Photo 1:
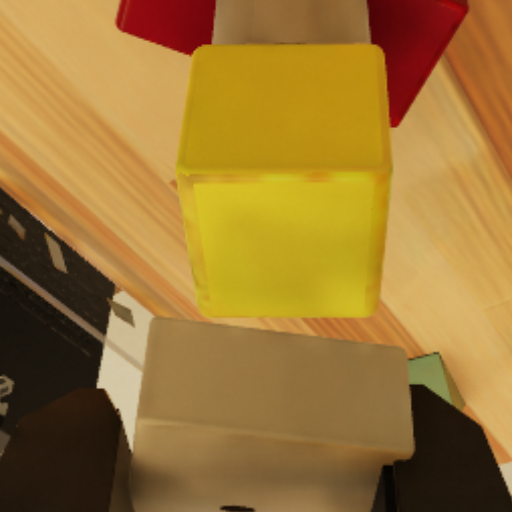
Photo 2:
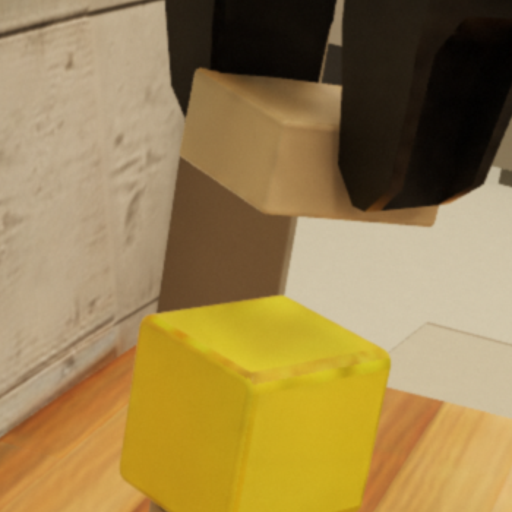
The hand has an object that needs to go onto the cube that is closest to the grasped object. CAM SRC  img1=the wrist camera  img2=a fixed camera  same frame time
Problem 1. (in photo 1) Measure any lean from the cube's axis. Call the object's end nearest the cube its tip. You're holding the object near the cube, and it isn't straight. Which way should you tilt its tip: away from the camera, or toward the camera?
away
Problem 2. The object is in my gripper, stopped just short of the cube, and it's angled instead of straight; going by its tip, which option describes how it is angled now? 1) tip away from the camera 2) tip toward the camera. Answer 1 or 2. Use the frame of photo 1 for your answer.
2
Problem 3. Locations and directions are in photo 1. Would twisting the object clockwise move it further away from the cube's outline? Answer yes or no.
Yes
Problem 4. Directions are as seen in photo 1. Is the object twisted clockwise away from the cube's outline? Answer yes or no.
Yes
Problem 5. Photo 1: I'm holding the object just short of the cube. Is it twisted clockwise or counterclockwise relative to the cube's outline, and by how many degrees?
Clockwise, 13 degrees.
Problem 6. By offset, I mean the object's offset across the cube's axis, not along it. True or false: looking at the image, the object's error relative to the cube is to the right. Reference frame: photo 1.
False
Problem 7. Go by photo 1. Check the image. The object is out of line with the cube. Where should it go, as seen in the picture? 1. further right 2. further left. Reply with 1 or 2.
1
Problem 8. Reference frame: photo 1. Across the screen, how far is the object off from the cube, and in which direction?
2.7 mm to the left
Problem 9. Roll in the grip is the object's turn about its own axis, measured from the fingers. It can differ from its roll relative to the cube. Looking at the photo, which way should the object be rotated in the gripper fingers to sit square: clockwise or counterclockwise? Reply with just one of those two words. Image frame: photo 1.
counterclockwise
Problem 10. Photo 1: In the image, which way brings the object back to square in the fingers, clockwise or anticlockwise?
anticlockwise
